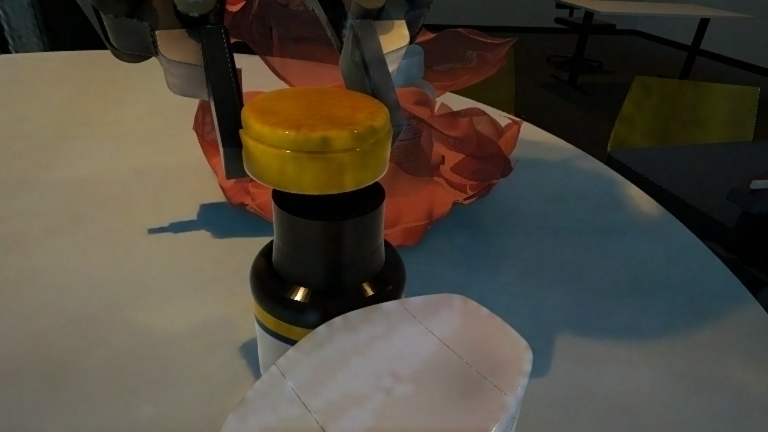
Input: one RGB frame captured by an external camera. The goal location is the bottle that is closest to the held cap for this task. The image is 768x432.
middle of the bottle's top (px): (329, 191)
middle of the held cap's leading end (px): (317, 159)
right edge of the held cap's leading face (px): (388, 160)
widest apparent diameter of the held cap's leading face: 145 px
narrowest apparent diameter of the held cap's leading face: 62 px
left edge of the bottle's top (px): (270, 192)
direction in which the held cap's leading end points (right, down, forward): [-0.06, 0.85, 0.52]
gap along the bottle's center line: 7 mm
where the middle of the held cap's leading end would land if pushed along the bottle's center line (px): (317, 182)
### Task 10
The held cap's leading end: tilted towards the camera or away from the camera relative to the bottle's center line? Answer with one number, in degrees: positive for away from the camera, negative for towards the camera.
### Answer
0
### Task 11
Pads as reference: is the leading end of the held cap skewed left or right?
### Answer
left
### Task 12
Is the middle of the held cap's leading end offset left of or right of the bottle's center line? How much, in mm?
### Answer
left, 3 mm
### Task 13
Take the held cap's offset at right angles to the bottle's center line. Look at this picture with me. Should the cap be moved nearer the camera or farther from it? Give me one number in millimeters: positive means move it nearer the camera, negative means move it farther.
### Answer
+5 mm
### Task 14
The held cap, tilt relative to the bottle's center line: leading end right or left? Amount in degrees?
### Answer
0°
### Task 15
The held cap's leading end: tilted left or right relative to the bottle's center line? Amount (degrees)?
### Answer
0°
